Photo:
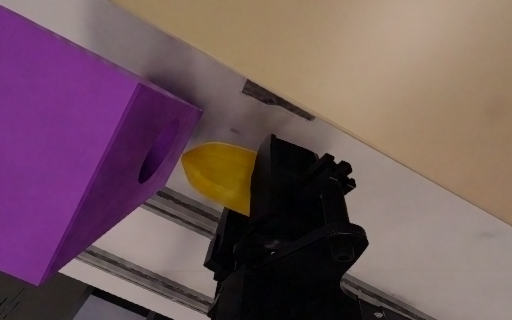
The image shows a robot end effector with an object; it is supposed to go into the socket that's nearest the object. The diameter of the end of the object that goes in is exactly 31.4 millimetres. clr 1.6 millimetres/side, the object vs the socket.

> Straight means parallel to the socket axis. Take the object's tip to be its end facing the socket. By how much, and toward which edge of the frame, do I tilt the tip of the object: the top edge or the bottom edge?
7.4° toward the top edge

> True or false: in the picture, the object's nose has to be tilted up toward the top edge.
True

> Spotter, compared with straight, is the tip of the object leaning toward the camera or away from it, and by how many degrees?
Toward the camera, 10.3°

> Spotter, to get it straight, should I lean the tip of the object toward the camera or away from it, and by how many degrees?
Away from the camera, 10.3°
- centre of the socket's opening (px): (160, 150)
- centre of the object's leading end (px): (181, 156)
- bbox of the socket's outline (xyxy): [138, 118, 179, 183]
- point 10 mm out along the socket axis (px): (179, 160)
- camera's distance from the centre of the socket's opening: 12.3 cm
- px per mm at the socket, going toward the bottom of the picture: 2.2
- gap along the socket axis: 10 mm
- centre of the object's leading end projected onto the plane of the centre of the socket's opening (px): (161, 146)
